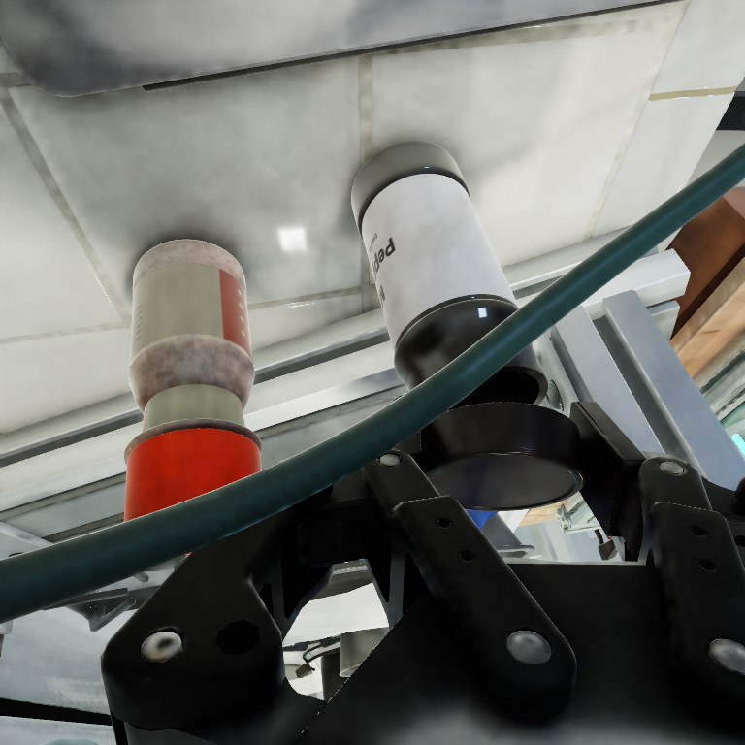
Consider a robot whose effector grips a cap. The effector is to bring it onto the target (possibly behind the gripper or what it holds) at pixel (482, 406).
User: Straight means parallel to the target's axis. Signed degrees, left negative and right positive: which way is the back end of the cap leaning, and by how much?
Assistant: -15°
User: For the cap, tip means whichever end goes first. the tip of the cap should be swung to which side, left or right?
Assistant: left
